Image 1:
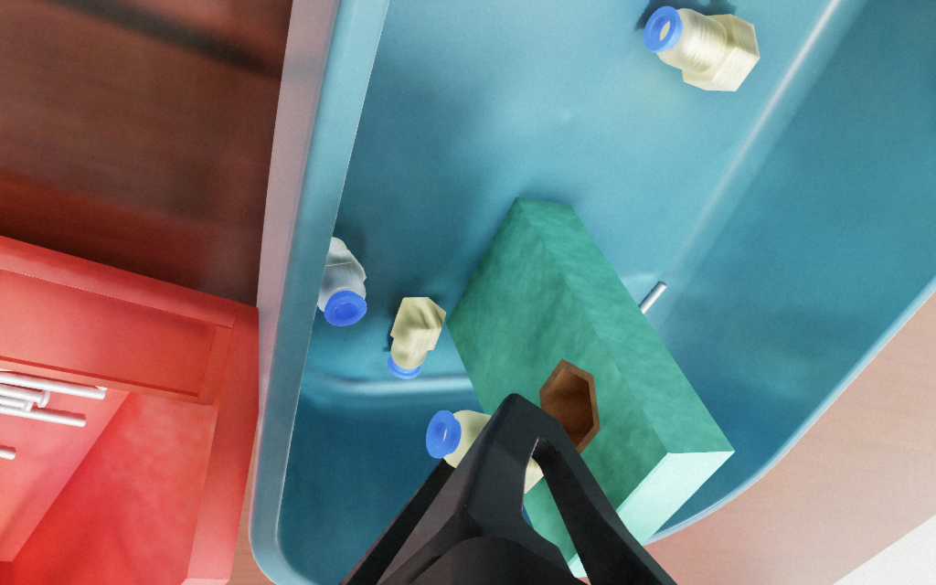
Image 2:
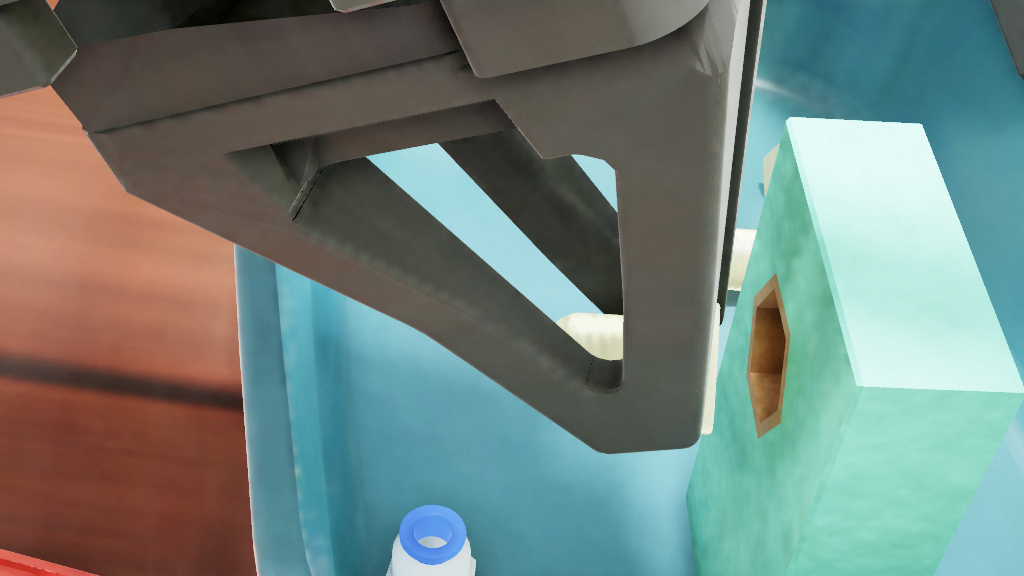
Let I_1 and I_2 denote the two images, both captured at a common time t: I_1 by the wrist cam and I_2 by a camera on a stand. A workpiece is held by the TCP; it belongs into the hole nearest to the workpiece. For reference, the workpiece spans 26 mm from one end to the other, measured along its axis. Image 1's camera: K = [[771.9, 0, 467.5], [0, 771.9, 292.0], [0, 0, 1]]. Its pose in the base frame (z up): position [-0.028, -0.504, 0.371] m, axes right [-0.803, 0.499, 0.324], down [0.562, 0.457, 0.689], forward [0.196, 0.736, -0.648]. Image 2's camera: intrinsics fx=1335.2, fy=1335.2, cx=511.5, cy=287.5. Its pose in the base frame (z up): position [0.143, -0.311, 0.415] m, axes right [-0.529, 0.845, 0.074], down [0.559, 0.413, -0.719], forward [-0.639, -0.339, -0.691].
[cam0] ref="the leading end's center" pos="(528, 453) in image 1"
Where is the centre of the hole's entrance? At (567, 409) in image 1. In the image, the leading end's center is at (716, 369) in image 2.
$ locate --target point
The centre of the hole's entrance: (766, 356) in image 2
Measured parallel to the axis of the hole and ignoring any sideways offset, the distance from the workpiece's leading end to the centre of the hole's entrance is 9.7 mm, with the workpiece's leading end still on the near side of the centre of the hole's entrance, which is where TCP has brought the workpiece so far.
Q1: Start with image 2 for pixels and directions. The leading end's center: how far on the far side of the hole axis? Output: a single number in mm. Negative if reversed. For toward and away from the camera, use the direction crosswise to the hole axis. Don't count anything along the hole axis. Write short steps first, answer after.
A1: Image 2: leading end at (716, 369), hole at (766, 356)
Image 1: leading end at (528, 453), hole at (567, 409)
Let g be the gap along the axis, d the offset away from image 2's camera, and s the offset downward in image 2
s ≈ 2.1 mm
In image 2 it looks 6.7 mm out along the axis: 0.97 g + 0.25 d = 6.7
In image 1 it looks 10.5 mm across the axis (down is positive): -1.0 d - 0.08 s = 10.5
Solving: g = 9.7 mm, d = -10.7 mm
Final answer: -10.7
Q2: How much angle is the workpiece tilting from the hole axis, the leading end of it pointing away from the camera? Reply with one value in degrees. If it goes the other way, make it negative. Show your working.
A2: Leading end at (716, 369)
10 mm back along its center line: (642, 364)
If it were straight, that would be at (643, 366)
The difference has a component of 2.4 px farther from the camera
At about 1.19 px/mm, that's 2.4 / 1.19 = 2.0 mm
Its rear end leans asin(2.0 / 10) = 12° that way, so its leading end points closer to the camera
Final answer: -12
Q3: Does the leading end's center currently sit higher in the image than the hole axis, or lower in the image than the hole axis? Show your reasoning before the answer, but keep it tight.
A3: Leading end at (716, 369), hole at (766, 356)
Gap along the axis ≈ 9.7 mm
Pushed straight in, it lands at (786, 372)
Its miss has a component of 14.8 px down in the image
Scale that way ≈ 7.12 px/mm
Offset = 14.8 / 7.12 = 2.1 mm
Final answer: Lower
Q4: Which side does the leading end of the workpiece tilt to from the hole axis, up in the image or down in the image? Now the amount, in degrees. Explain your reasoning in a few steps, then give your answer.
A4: Leading end at (716, 369)
10 mm back along its center line: (642, 364)
If it were straight, that would be at (643, 366)
The difference has a component of 2.0 px up in the image
At about 7.35 px/mm, that's 2.0 / 7.35 = 0.3 mm
Its rear end leans asin(0.3 / 10) = 2° that way, so its leading end points down in the image
Final answer: 2 degrees down
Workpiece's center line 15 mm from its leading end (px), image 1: (477, 442)
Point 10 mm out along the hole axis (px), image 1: (534, 409)
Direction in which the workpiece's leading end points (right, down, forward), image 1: [0.81, 0.28, 0.51]
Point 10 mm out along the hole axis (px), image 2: (698, 354)
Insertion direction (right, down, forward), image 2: [1.00, 0.04, 0.06]
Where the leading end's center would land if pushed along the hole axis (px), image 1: (561, 452)
